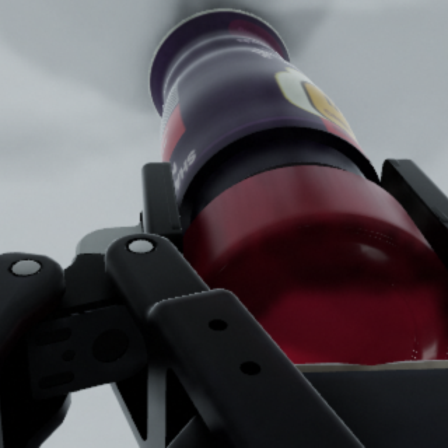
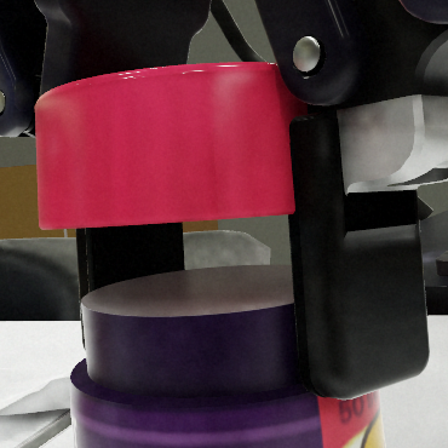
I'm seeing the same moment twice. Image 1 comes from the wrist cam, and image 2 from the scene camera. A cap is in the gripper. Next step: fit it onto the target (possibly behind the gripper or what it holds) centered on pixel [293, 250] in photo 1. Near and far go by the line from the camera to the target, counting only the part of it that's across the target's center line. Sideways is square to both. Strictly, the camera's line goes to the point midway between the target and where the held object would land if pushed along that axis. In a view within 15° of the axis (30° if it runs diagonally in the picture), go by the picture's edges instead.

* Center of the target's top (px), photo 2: (213, 286)
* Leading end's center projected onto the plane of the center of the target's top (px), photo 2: (204, 285)
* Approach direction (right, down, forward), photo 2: [0.09, 1.00, 0.01]
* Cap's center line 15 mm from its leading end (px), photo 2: (192, 125)
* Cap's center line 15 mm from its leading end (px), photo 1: (314, 326)
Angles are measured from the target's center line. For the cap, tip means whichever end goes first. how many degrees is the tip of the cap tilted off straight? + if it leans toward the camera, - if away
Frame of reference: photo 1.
-4.2°
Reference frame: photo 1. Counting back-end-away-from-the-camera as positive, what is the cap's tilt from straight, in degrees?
-4.2 degrees
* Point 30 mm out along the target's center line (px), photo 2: (196, 98)
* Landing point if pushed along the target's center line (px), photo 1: (284, 251)
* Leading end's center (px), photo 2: (198, 218)
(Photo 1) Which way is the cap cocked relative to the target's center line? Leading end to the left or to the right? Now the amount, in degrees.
Right, 0.5 degrees
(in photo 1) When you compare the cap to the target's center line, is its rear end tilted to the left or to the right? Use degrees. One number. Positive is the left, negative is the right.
0.5
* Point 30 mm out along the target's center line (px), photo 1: (334, 344)
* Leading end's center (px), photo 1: (297, 281)
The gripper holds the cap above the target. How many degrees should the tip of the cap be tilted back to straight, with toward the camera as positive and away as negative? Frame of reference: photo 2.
-4.1°
